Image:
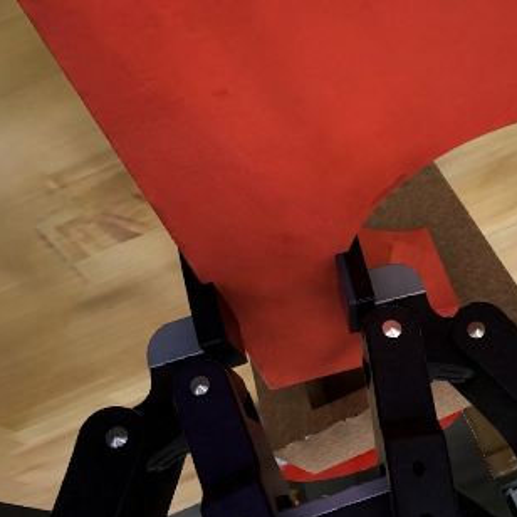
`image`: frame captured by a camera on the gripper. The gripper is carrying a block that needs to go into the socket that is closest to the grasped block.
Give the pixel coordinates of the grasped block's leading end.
(348, 328)
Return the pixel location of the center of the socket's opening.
(377, 337)
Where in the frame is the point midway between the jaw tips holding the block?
(263, 213)
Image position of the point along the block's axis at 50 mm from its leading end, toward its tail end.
(342, 265)
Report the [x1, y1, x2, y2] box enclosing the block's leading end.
[255, 272, 445, 391]
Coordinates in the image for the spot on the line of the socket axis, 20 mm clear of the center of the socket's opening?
(364, 316)
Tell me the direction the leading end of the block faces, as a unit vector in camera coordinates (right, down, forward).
[0.02, 0.46, 0.89]
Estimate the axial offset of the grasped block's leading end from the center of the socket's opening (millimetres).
13.1 mm
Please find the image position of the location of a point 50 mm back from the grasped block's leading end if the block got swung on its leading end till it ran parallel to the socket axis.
(301, 263)
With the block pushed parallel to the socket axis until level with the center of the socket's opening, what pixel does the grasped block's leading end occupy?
(357, 340)
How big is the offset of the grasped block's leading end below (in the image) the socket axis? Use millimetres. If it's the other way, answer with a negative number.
0.5
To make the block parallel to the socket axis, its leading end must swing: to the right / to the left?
right
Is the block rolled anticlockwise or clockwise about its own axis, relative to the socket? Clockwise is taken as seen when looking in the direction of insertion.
clockwise
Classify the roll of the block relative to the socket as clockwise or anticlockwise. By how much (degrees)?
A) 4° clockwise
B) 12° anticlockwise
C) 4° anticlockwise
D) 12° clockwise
A
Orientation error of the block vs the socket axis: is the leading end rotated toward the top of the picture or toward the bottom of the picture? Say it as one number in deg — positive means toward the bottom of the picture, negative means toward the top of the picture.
-3
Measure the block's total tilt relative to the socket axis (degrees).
16°
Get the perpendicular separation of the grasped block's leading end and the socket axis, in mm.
9.2 mm
